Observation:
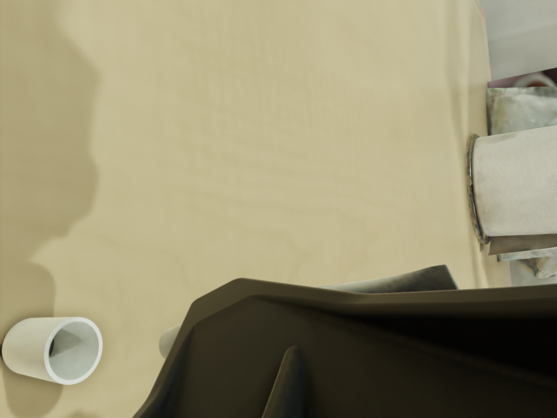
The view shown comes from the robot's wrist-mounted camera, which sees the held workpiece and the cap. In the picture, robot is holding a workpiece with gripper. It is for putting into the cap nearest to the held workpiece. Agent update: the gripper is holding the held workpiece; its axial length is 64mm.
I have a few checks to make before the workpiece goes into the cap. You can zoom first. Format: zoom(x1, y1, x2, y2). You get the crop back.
zoom(10, 188, 240, 418)
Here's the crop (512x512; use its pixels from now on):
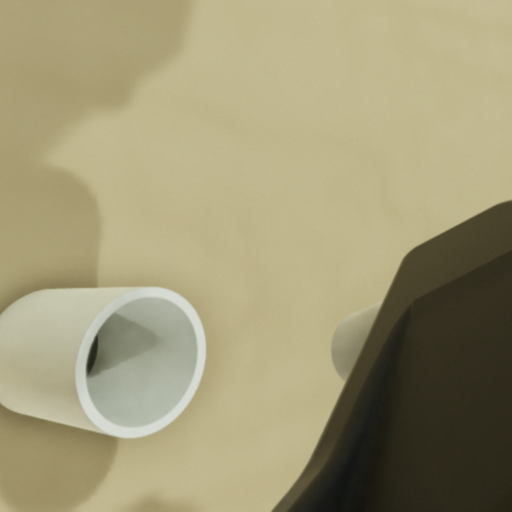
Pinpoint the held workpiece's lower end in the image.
(352, 349)
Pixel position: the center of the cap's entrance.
(144, 361)
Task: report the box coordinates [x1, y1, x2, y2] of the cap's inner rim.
[86, 297, 197, 427]
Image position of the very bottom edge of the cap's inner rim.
(130, 427)
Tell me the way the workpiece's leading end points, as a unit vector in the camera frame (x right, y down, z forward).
[-0.83, 0.23, 0.50]
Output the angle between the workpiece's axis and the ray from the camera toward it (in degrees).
45
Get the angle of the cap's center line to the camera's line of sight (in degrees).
36
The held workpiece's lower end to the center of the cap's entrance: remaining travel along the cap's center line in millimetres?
22.2 mm
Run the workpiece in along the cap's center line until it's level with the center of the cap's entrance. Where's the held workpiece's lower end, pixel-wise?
(206, 337)
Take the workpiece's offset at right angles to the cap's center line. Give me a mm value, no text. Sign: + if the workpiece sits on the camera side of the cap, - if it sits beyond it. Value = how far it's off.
-7.0
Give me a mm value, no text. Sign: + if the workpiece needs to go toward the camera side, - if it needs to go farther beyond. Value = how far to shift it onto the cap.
7.0
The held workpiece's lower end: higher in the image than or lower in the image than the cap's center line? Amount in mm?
3.1 mm higher
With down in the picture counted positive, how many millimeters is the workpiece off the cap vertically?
-3.1 mm
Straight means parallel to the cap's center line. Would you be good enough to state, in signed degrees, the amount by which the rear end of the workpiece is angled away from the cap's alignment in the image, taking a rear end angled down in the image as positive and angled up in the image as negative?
-8°
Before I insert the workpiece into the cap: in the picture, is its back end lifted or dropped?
Lifted
